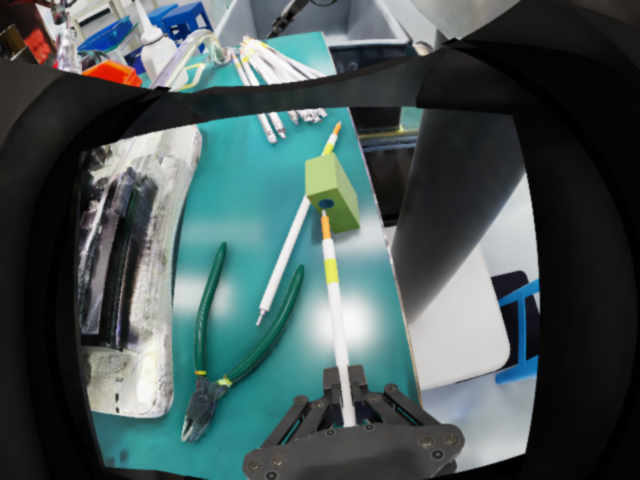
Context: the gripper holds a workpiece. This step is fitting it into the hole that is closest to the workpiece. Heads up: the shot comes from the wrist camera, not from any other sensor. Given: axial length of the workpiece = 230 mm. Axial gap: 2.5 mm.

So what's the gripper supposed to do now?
Tilt the workpiece's rear end 4° left, pivoting on its leading end. Shift the workpiece 2.1 mm right and 5.1 mm to the near side. Then slide it straight in.
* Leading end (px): (323, 210)
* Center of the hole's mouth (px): (326, 203)
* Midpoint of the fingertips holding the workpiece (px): (343, 368)
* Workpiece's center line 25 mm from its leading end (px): (327, 240)
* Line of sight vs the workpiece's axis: 56°
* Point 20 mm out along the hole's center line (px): (327, 227)
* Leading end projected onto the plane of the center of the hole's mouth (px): (323, 208)
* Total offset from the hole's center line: 5.5 mm
